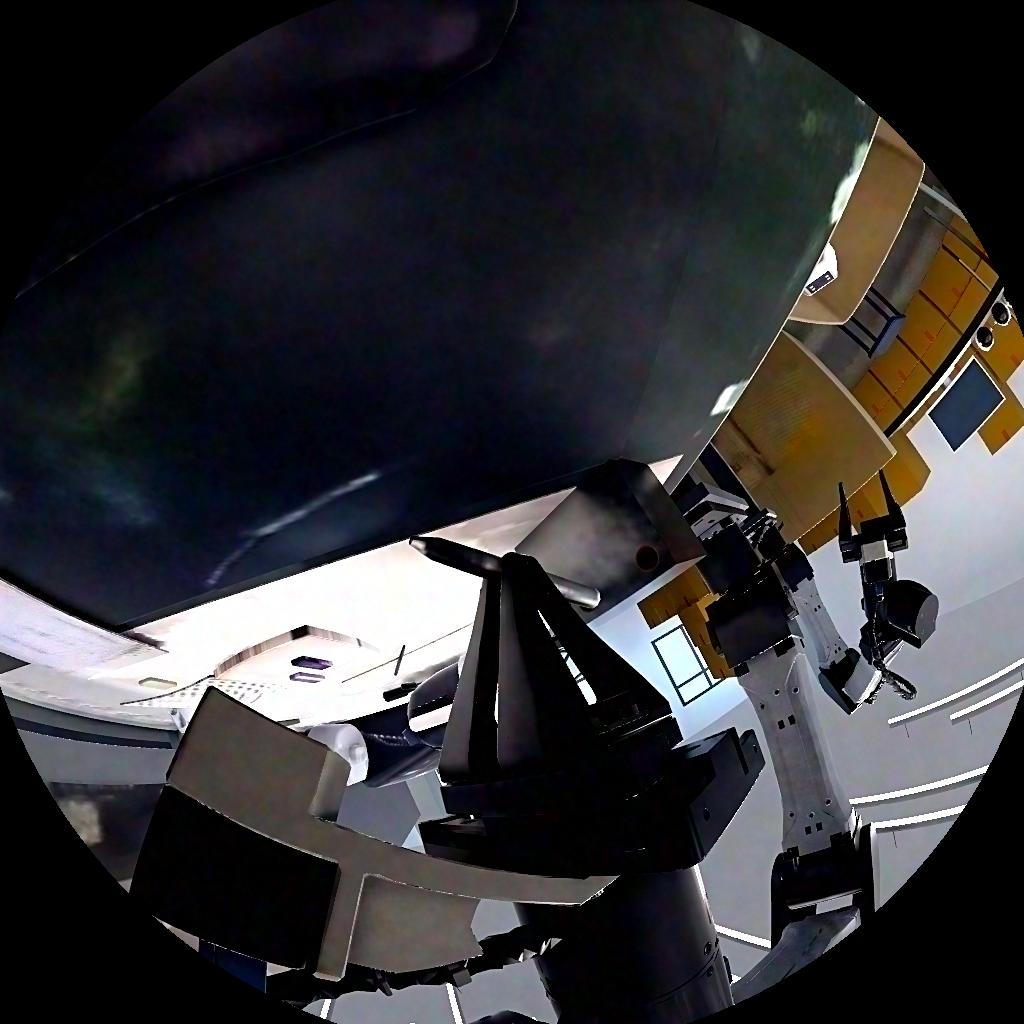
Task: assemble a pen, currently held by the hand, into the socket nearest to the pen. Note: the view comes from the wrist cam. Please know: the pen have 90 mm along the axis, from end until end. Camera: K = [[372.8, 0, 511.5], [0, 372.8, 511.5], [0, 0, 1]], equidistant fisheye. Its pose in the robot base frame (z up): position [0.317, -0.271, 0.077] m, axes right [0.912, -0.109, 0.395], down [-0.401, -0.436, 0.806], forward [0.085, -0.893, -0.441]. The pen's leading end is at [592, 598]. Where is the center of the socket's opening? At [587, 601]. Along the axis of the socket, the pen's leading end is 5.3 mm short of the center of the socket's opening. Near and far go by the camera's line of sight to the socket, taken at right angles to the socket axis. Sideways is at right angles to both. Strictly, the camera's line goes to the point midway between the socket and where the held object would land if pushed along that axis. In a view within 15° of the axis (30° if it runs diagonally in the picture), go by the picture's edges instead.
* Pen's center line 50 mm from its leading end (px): [508, 572]
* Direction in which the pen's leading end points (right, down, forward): [0.76, 0.34, 0.55]
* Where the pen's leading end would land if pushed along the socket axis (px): [598, 596]
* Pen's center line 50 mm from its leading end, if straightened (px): [511, 620]
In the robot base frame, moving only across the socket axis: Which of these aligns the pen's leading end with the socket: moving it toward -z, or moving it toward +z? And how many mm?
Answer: -z, 1.3 mm
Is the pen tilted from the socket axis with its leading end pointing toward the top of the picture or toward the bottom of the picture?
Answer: Down
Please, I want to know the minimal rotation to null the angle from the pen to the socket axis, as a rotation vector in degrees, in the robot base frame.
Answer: [13, 14, 7]
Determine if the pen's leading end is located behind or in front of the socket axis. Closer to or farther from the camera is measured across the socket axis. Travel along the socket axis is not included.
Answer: In front
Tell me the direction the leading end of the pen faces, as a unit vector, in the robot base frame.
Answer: [0.60, -0.73, 0.33]
